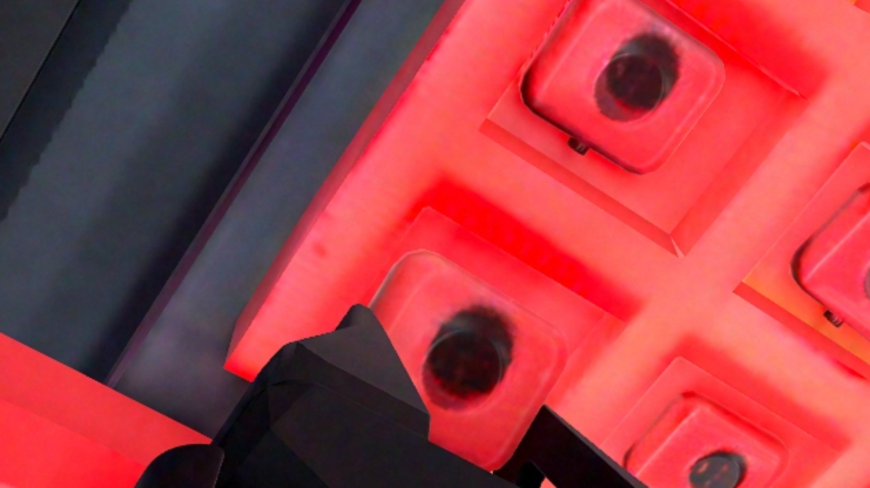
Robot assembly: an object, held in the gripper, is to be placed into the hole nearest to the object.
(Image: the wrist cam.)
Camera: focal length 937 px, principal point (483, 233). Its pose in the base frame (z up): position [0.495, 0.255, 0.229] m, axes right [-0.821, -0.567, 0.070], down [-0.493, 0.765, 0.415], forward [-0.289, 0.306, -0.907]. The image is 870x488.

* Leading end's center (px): (449, 358)
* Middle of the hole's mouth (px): (476, 337)
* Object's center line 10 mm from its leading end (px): (460, 371)
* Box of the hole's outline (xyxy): [320, 202, 629, 455]
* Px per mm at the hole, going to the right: 4.0
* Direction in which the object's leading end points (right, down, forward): [-0.25, -0.13, 0.96]
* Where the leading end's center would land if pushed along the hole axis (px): (443, 271)
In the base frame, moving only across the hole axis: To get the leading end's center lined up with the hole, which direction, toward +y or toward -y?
+y
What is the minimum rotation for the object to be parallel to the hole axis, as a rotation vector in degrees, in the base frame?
[-20, 0, 0]
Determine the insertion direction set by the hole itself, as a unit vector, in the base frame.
[0.00, 0.00, -1.00]
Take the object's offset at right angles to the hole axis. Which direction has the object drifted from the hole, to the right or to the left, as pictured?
It has drifted to the left.
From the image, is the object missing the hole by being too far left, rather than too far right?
Yes
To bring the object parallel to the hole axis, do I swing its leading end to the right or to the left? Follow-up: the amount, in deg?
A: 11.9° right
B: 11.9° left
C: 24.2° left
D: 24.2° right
A
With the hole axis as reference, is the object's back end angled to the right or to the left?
Right
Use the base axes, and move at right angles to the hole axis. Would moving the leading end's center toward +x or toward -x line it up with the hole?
-x
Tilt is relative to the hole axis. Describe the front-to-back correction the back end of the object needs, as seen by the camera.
Leaning away from the camera
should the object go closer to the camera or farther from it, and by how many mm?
farther from the camera, 19.6 mm
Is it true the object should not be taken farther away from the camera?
No
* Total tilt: 19.8°
